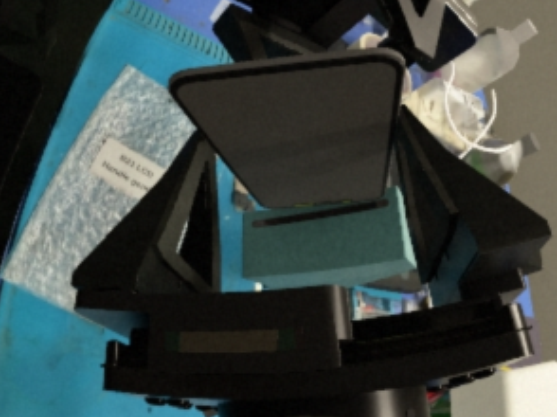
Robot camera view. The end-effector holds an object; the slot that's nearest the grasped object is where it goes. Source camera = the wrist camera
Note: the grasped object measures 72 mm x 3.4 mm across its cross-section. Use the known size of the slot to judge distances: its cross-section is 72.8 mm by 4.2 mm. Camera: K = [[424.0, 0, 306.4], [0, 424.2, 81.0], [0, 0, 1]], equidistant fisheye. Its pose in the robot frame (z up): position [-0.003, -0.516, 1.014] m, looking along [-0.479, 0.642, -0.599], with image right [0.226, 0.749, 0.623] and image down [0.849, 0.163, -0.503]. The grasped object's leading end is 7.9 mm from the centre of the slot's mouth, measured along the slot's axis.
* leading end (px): (323, 203)
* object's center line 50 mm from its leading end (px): (314, 175)
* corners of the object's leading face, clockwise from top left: (270, 204), (376, 194), (376, 200), (270, 209)
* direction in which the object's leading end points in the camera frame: [0.12, 0.52, 0.84]
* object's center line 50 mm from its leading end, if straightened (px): (287, 172)
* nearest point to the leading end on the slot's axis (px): (312, 211)
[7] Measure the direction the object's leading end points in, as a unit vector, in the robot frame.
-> [0.07, 0.72, -0.69]
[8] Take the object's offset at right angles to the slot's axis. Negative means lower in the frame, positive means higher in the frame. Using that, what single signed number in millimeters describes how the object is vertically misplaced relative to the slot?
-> +4.3 mm
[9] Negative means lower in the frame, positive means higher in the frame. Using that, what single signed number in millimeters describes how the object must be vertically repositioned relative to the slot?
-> -4.3 mm
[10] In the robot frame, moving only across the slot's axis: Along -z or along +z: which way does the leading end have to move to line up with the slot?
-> -z
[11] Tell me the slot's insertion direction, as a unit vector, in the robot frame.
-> [0.17, 0.85, -0.49]
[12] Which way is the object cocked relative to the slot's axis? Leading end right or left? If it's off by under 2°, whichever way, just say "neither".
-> left
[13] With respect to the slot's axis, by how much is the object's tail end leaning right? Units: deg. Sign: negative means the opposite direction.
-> 15
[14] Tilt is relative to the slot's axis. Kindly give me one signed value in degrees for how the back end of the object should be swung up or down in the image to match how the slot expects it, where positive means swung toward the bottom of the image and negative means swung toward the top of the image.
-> -3°
